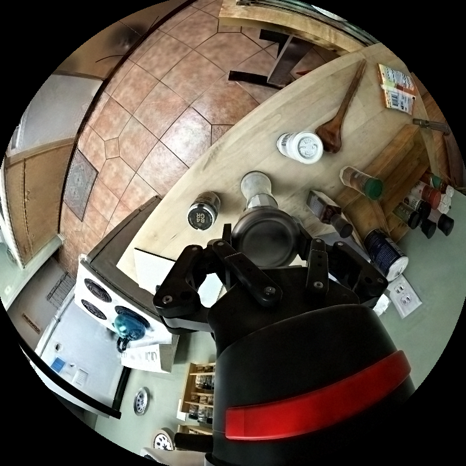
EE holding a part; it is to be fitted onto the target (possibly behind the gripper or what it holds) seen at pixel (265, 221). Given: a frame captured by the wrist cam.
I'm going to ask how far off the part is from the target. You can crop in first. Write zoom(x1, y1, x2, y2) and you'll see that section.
zoom(210, 170, 310, 270)
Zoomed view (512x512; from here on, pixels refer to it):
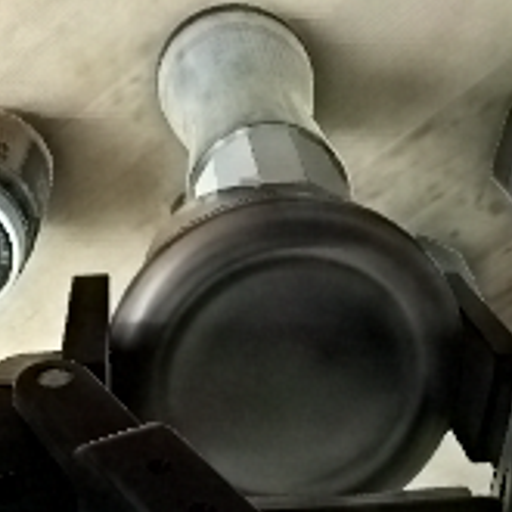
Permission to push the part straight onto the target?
Not yet. Tilt the part's rear end 6° to the left and 12° further from the camera, pivoting on its leading end. Shift the part 11.5 mm to the right. Then guide it straight on.
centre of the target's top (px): (286, 261)
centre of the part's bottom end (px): (242, 286)
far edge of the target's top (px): (300, 334)
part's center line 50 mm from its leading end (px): (282, 364)
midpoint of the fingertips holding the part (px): (263, 305)
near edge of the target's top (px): (269, 182)
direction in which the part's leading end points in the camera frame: [-0.01, -0.32, 0.95]
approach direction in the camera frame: [0.05, -0.52, 0.85]
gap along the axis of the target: 8.2 mm
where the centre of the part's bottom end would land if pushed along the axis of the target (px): (239, 270)
